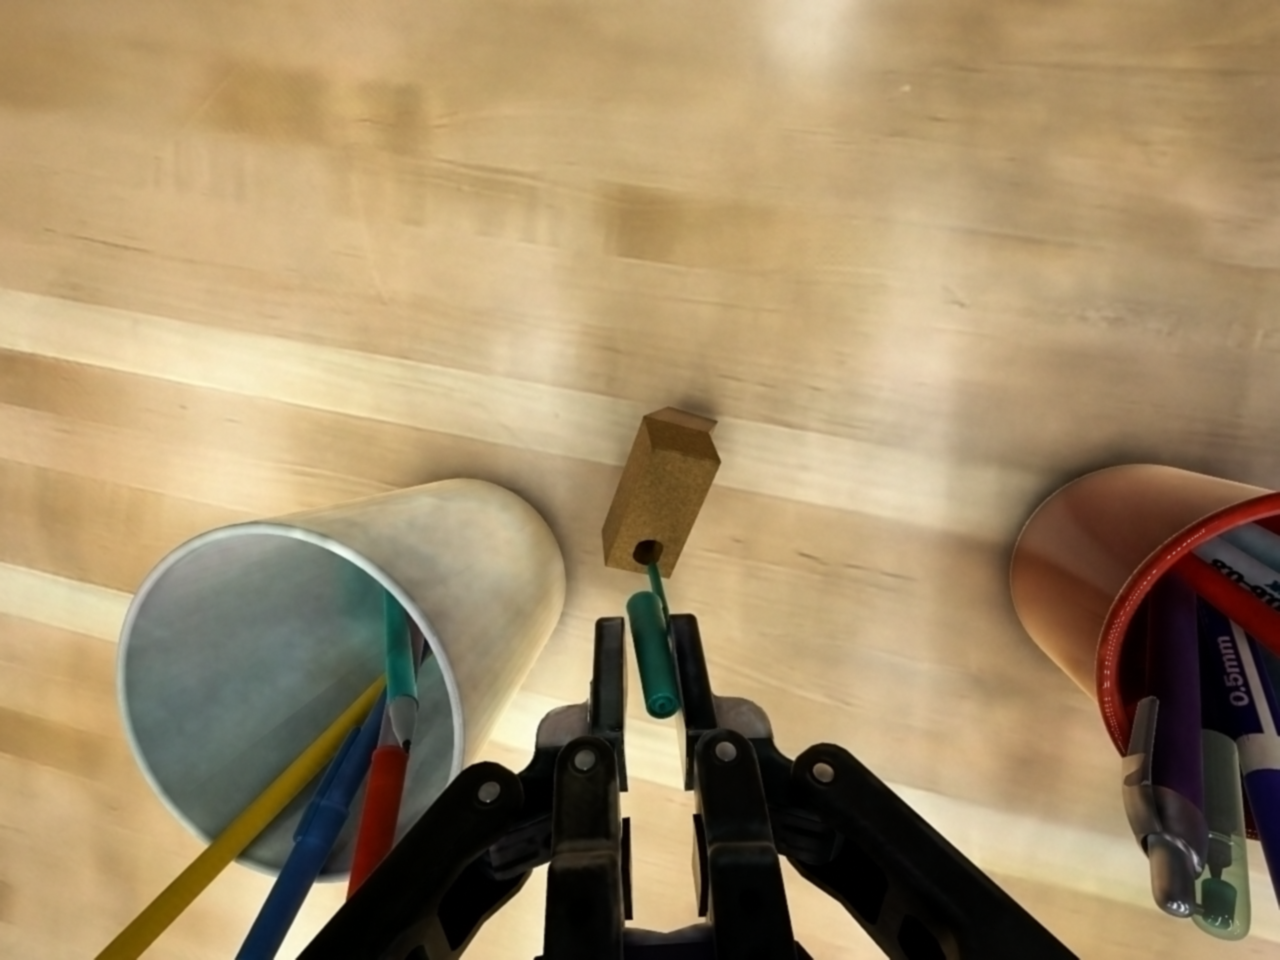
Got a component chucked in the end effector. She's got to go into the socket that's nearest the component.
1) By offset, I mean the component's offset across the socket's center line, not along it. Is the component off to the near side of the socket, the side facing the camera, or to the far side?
far
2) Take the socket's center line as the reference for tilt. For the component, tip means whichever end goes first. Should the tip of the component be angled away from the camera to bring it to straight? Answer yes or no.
no
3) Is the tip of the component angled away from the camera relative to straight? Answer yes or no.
yes
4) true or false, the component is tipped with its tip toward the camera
false
